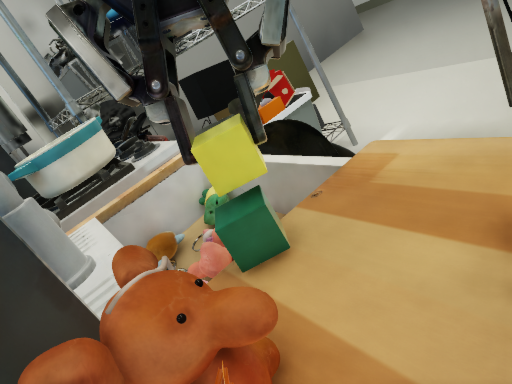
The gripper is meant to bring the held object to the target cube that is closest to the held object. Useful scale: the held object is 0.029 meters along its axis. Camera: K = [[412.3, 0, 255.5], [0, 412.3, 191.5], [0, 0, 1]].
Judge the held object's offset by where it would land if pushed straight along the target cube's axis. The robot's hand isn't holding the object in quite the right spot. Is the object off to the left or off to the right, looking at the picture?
It's off to the right.
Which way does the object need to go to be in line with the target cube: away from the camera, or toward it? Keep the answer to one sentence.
It needs to go toward the camera.
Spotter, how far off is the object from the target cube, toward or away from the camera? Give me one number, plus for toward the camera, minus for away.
-14.0 mm
